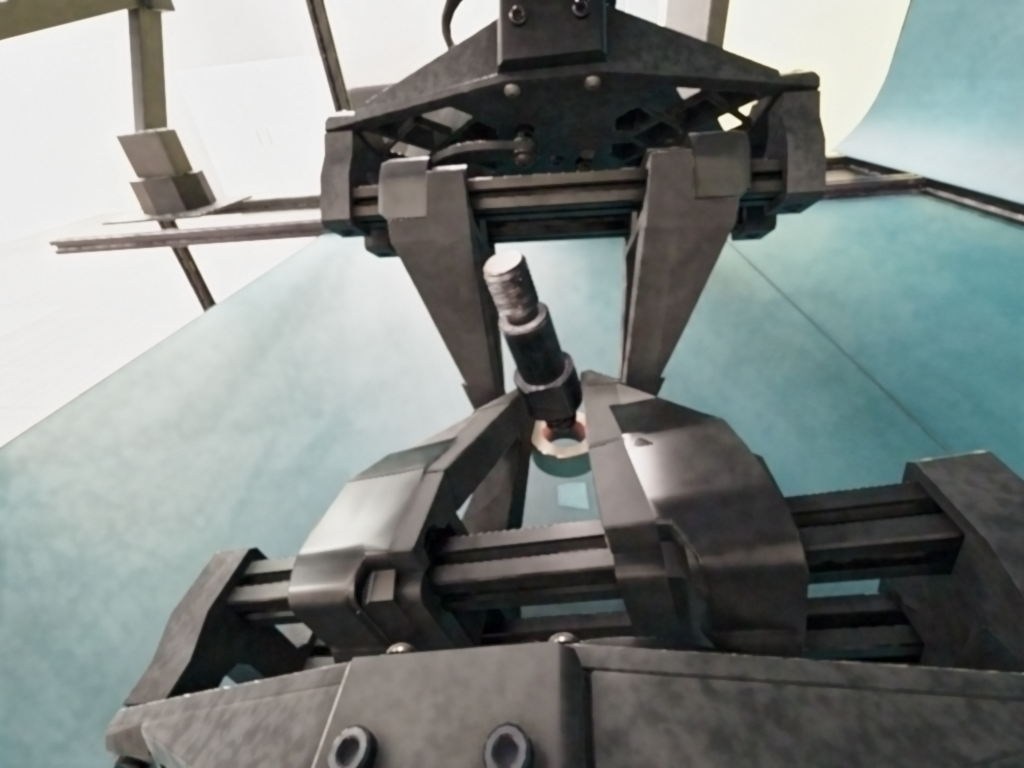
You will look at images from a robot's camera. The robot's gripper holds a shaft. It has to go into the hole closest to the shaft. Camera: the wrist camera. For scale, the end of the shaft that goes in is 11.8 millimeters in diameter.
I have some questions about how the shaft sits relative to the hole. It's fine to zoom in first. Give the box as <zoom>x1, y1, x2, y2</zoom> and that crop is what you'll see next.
<zoom>490, 320, 660, 490</zoom>
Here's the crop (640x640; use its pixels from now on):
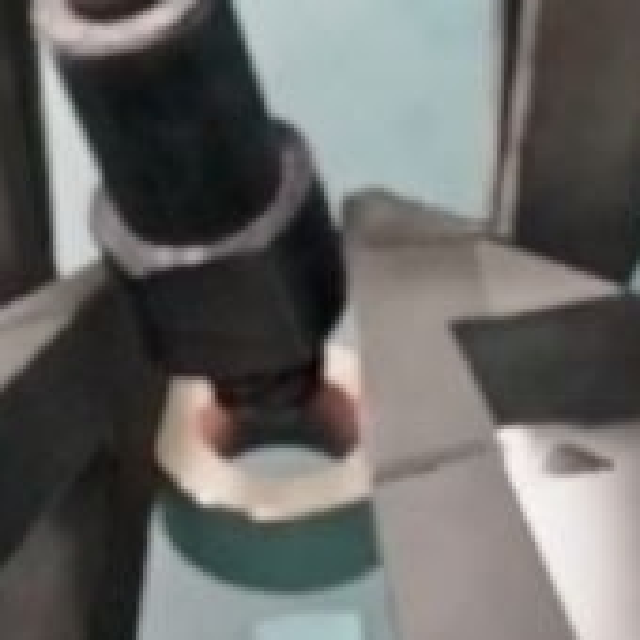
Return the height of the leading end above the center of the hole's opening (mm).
2.3
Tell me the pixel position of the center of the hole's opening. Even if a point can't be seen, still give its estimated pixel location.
[282, 422]
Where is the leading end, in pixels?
[269, 379]
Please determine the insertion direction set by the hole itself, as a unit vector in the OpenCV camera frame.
[0.09, 0.82, 0.56]
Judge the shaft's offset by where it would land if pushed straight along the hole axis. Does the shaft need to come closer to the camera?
Yes.
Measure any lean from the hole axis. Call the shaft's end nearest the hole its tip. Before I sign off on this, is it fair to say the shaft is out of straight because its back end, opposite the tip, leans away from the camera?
No
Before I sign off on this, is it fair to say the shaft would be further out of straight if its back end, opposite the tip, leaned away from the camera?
No
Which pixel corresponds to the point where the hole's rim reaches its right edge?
[365, 420]
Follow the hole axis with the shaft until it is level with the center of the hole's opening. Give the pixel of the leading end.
[270, 398]
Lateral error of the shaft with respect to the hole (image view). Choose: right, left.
Left
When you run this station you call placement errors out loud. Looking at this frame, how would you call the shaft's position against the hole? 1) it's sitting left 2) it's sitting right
1
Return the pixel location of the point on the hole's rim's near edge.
[284, 478]
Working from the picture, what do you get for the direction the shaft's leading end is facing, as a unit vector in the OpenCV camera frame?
[0.30, 0.67, 0.68]
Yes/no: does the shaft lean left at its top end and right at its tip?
yes
